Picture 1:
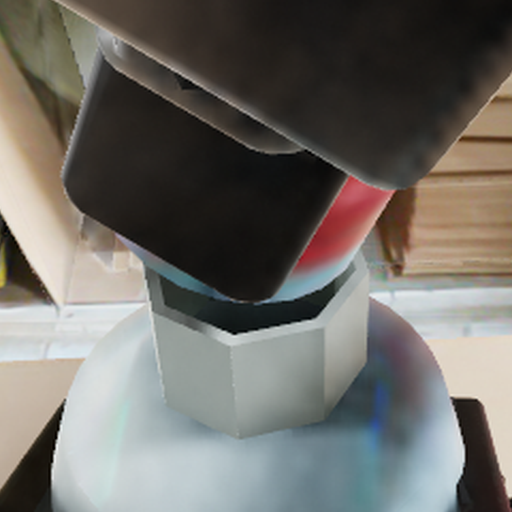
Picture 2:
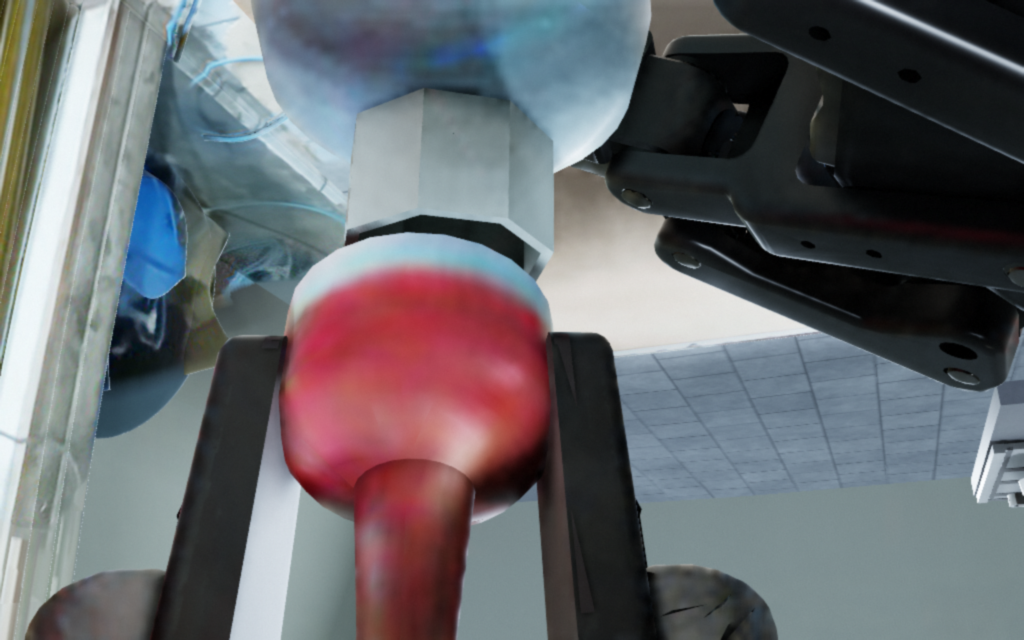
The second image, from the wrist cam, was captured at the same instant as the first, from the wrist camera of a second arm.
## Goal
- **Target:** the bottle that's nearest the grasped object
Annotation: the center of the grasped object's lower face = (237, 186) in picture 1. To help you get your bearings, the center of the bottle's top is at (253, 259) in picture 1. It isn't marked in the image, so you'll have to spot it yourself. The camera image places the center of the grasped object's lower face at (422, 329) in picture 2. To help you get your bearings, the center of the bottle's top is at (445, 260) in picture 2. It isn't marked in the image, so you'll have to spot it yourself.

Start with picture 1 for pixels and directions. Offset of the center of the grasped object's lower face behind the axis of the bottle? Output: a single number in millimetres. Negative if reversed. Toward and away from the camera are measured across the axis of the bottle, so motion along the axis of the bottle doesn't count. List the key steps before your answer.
Picture 1: leading end at (237, 186), bottle at (253, 259)
Picture 2: leading end at (422, 329), bottle at (445, 260)
Let g be the gap along the axis, d the offset away from picture 1's camera, and s the offset to the right in picture 1
s ≈ -1.3 mm
In picture 1 it looks 8.1 mm out along the axis: 0.74 g + 0.68 d + 0.01 s = 8.1
In picture 2 it looks -2.4 mm across the axis (right is positive): -0.88 d - 0.47 s = -2.4
Solving: g = 7.8 mm, d = 3.4 mm
Answer: 3.4
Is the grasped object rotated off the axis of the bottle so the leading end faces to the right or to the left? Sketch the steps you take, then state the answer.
Leading end at (237, 186)
10 mm back along its center line: (266, 125)
If it were straight, that would be at (231, 110)
The difference has a component of 33.1 px to the right
At about 9.8 px/mm, that's 33.1 / 9.8 = 3.4 mm
Its rear end leans asin(3.4 / 10) = 20° that way, so its leading end points to the left
Answer: left
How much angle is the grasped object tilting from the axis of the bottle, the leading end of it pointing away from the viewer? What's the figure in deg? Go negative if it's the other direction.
12
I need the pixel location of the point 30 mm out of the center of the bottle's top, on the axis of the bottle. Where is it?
(239, 22)
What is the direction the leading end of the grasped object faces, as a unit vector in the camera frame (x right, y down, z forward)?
[-0.41, 0.64, 0.65]
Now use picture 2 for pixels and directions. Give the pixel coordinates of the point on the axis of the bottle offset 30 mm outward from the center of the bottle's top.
(436, 514)
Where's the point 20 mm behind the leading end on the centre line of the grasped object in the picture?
(416, 468)
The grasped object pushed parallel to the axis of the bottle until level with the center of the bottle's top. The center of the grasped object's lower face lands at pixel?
(424, 269)
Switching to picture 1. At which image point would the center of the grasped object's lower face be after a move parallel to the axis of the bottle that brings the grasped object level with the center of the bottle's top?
(240, 239)
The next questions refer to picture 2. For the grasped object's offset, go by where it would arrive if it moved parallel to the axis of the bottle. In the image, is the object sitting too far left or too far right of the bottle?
Left
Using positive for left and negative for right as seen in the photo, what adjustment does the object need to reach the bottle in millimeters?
-2.4 mm
